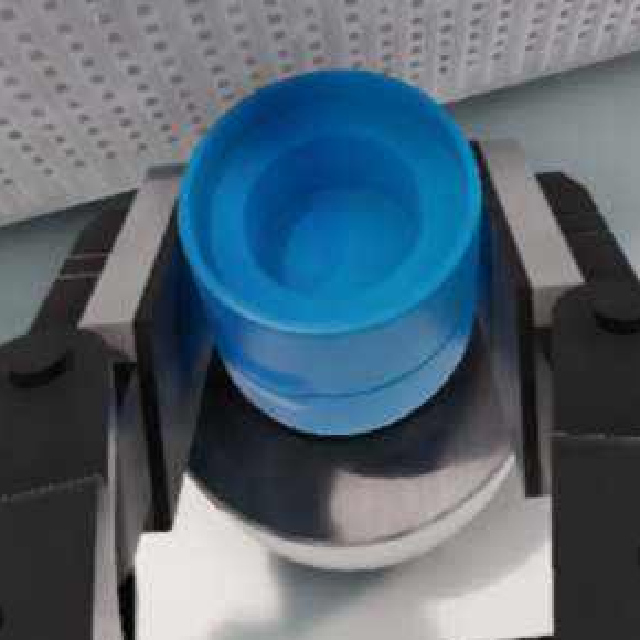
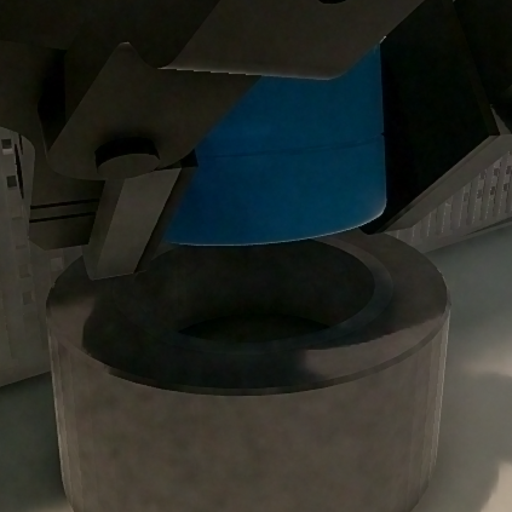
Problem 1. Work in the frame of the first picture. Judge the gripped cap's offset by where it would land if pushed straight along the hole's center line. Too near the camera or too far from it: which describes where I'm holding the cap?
Too near the camera.
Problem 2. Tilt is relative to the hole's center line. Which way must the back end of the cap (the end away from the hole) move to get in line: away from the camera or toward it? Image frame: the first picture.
Toward it
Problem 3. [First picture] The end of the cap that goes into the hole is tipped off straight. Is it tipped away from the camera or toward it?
toward
